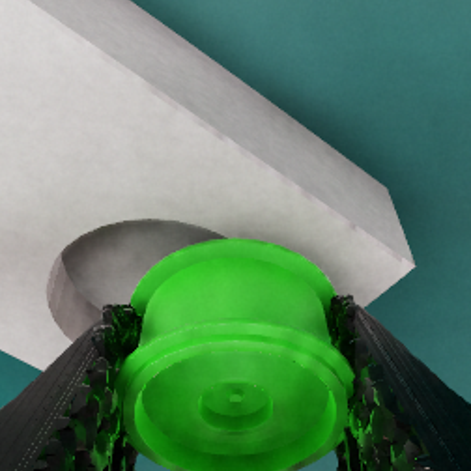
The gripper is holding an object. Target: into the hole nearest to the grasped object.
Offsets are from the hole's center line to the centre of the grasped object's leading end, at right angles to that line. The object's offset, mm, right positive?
12 mm
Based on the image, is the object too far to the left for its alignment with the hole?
No
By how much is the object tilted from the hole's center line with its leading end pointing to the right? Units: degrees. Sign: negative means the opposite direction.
1.0
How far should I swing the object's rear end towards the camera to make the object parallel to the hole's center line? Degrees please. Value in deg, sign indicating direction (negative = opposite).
-7.0
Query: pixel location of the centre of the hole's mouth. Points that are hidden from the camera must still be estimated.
(159, 308)
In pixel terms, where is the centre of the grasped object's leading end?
(234, 320)
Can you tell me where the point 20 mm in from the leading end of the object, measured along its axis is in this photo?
(235, 412)
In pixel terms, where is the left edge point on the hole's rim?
(46, 300)
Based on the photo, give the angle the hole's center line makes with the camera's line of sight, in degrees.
47.1 degrees
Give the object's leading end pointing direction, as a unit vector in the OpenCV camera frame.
[0.01, -0.38, 0.92]
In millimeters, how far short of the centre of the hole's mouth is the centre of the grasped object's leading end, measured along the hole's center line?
2 mm
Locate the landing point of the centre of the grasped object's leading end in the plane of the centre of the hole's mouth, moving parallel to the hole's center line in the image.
(234, 309)
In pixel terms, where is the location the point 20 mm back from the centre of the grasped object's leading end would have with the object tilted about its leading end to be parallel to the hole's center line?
(236, 422)
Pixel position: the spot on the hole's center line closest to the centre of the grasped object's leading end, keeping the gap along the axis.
(158, 319)
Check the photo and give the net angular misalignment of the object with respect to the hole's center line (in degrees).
7.1 degrees
